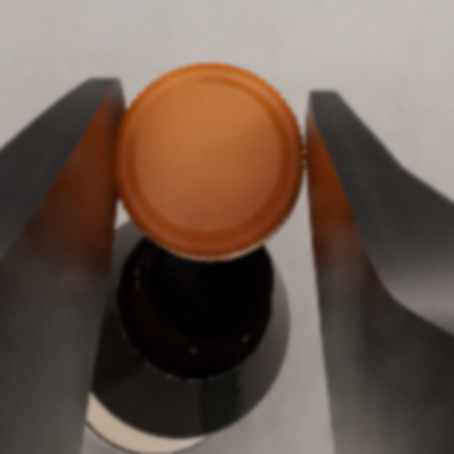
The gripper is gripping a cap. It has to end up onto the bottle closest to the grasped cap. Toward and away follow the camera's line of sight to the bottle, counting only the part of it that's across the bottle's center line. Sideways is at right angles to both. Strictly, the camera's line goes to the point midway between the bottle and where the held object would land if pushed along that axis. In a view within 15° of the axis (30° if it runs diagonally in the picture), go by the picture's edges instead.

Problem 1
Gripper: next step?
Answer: Tilt the cap's top 3° right and 17° away from the camera, pivoting on its lower end. Shift the cap 0.8 cm right and 1.0 cm toward the camera. Then push it straight on.

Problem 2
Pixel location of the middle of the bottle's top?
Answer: (207, 277)

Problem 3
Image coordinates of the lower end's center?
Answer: (212, 166)

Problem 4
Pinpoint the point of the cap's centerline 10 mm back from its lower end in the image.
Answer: (210, 160)

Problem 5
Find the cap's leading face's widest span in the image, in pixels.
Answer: 184

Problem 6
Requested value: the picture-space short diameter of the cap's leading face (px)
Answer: 179

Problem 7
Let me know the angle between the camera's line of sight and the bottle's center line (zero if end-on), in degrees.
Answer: 15

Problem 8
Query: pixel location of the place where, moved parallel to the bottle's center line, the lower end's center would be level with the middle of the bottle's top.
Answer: (194, 205)
